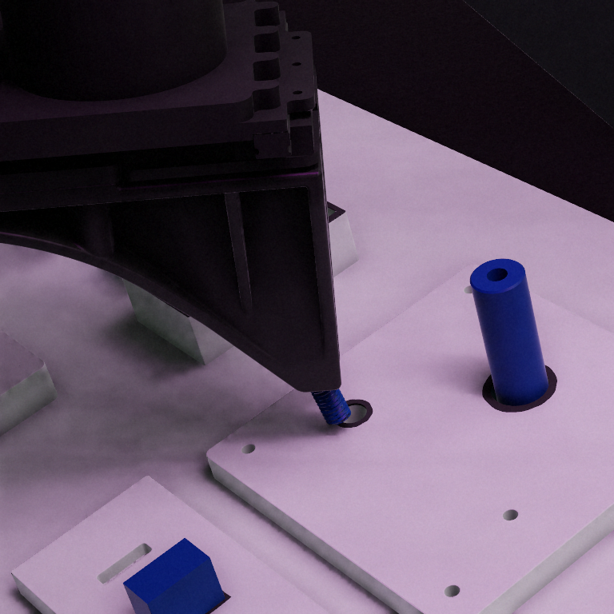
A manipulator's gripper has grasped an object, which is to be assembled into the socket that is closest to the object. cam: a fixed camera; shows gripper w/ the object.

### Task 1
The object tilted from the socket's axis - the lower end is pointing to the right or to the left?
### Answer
Right
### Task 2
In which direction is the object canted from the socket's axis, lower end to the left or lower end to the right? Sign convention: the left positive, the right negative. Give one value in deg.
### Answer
-10
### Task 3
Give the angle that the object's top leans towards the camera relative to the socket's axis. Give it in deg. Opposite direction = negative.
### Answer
-10
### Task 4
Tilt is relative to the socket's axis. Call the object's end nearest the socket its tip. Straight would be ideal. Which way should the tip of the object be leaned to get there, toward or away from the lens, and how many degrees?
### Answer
Away from the lens, 10°
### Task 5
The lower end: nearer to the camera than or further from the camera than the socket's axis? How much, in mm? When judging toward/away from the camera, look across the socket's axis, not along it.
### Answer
5 mm nearer
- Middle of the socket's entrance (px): [352, 413]
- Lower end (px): [338, 417]
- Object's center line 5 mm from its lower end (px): [331, 403]
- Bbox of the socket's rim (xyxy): [337, 403, 366, 423]
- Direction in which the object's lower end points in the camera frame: [0.41, 0.80, 0.44]
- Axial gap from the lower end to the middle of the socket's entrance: 4 mm
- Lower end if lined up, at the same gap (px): [349, 403]
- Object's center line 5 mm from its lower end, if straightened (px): [335, 404]
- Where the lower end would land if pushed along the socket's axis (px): [342, 427]
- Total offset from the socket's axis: 6 mm
